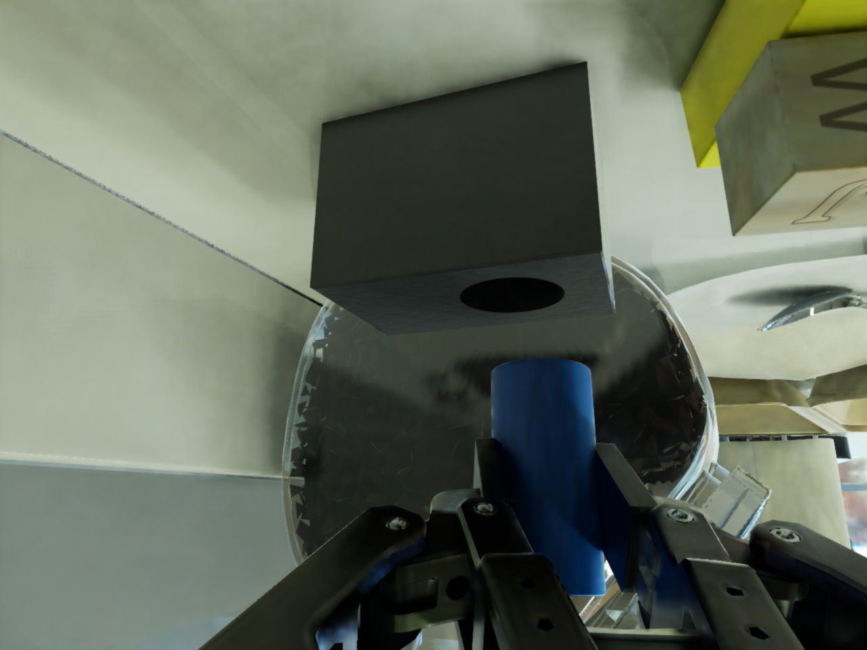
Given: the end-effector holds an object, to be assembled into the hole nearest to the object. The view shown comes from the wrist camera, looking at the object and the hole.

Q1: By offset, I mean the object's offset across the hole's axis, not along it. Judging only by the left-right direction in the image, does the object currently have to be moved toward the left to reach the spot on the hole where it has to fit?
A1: Yes

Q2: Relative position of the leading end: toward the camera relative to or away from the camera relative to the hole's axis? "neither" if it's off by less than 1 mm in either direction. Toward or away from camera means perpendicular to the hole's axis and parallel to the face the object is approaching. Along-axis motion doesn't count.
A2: Away

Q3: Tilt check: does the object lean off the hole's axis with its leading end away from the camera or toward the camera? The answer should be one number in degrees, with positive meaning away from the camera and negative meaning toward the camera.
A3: 4

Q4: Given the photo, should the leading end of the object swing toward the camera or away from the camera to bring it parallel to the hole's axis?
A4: Toward
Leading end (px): [540, 372]
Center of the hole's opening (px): [511, 296]
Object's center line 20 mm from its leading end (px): [542, 439]
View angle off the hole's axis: 70 degrees
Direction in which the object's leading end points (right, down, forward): [0.03, -0.93, 0.36]
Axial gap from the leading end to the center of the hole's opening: 21.6 mm
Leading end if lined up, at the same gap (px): [514, 367]
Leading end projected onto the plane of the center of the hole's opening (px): [537, 303]
